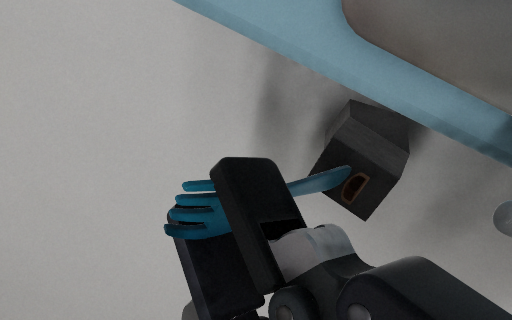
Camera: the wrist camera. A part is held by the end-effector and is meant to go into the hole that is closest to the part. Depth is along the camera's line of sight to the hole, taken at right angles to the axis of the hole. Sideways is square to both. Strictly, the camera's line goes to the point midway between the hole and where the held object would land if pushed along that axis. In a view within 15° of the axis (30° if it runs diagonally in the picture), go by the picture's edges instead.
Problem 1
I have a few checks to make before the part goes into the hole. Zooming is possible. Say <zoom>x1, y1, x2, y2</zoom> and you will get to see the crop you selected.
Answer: <zoom>260, 120, 390, 250</zoom>
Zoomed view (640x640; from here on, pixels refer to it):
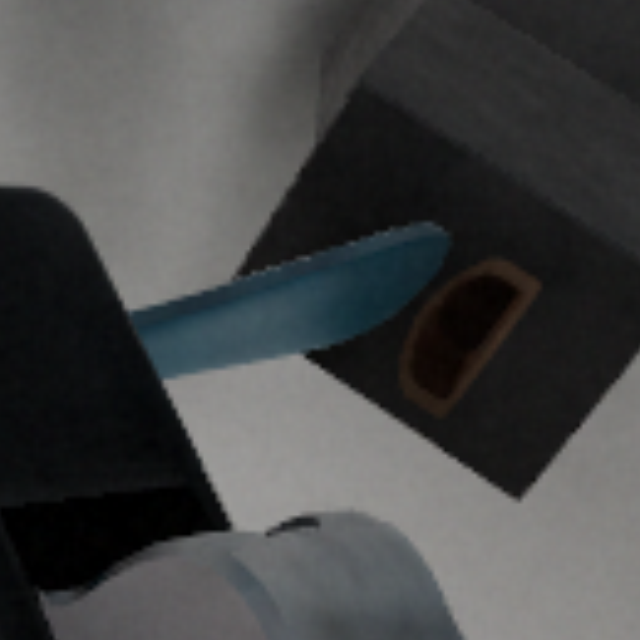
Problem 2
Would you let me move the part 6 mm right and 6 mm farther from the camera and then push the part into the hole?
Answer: Not yet. Tilt the part's tail end 17.3° right and 10.4° farther from the camera, pivoting on its leading end. Then make that move, and push it straight in.
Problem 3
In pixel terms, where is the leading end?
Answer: (428, 263)
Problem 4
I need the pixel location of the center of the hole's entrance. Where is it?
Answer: (457, 331)
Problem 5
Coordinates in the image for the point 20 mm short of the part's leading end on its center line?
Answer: (330, 286)
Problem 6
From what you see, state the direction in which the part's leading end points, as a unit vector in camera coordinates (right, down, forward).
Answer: [0.61, -0.08, 0.79]
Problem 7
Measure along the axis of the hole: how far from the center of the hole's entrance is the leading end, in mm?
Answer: 3 mm
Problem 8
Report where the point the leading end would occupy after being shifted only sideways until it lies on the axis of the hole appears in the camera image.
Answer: (450, 343)
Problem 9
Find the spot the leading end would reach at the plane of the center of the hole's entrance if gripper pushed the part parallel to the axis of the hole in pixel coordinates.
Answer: (435, 252)
